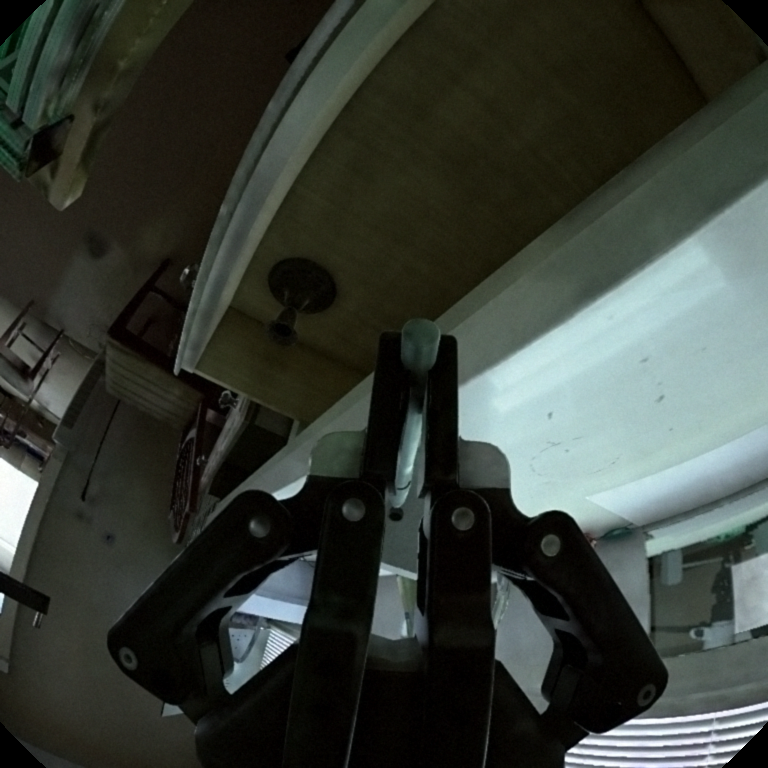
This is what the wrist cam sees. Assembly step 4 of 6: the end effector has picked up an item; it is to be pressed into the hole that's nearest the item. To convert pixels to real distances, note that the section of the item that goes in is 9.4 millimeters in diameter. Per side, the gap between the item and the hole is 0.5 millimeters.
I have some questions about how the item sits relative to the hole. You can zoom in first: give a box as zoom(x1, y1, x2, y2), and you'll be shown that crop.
zoom(340, 440, 440, 540)
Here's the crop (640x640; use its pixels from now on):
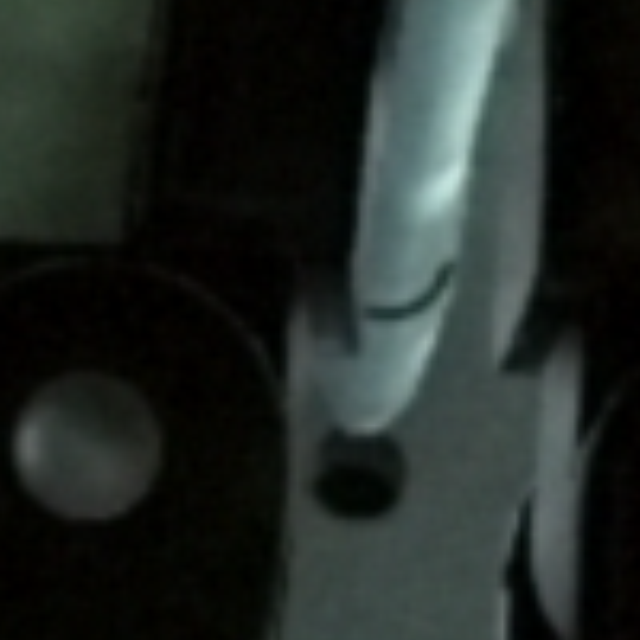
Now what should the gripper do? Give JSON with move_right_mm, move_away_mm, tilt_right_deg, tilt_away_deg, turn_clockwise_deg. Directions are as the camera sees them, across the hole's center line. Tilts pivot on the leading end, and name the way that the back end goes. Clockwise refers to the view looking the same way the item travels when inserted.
{"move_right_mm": 0.6, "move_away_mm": -2.8, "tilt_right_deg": 0, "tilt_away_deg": 4, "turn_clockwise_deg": 0}
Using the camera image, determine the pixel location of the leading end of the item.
(363,402)
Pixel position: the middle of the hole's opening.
(357,472)
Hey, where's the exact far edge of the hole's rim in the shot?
(365,424)
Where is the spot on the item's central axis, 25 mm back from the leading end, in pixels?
(373,338)
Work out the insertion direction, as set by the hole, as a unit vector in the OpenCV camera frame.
[-0.01, 0.59, 0.81]
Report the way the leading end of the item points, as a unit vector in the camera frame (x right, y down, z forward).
[0.00, 0.53, 0.85]
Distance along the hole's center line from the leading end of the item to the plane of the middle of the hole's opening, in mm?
Unclear from this far: probably 0 to 24 mm. A closer look would help.
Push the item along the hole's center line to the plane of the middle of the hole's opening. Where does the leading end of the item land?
(355,445)
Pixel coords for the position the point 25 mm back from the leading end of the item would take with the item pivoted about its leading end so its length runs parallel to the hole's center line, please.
(376,318)
